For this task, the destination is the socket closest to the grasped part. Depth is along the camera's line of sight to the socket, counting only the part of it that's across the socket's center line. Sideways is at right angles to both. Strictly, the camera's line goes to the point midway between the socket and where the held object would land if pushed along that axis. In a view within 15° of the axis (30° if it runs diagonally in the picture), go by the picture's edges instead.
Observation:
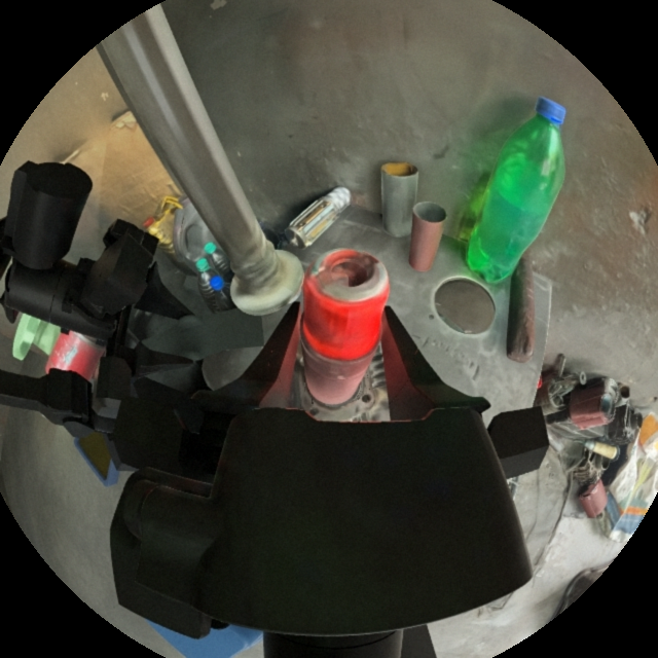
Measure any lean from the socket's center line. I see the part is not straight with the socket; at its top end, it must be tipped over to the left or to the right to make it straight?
It must be tipped to the left.
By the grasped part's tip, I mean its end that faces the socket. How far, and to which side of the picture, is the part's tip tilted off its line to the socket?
12° to the left
